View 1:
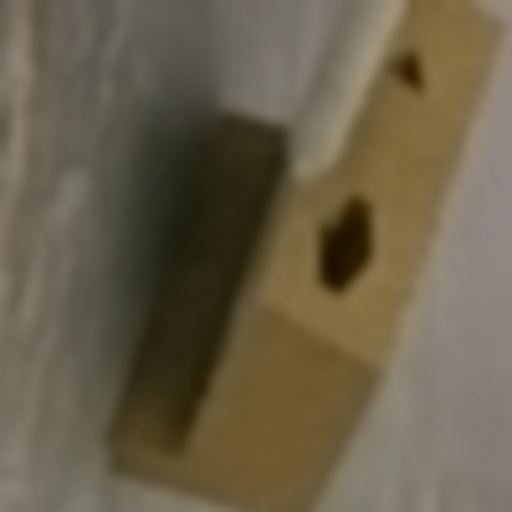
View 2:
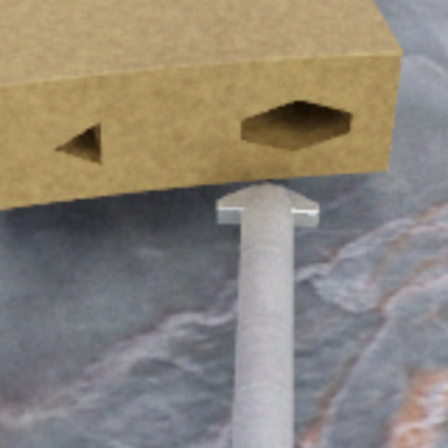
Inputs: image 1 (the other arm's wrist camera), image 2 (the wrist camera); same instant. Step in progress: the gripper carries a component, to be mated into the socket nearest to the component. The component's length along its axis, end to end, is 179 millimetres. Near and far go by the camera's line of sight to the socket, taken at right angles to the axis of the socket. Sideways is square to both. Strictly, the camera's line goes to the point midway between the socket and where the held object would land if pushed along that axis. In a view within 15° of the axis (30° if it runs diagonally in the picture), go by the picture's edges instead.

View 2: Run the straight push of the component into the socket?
Not yet. Tilt the component's back end 12 degrees right and 5 degrees away from the camera, pivoting on its leading end. Move the component 0.0072 m right and 0.0072 m toward the camera. Then guide it straight in.
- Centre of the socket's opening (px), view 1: (345, 243)
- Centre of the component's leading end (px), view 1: (301, 169)
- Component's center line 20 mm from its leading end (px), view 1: (352, 52)
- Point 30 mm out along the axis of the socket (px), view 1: (410, 108)
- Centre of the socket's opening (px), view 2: (296, 126)
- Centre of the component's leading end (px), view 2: (267, 192)
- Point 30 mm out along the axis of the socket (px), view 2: (349, 250)
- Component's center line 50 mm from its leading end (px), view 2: (262, 432)
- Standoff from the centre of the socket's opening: 0.0030 m
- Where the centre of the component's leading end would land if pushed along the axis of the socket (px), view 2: (263, 180)
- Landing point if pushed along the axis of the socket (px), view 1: (295, 182)
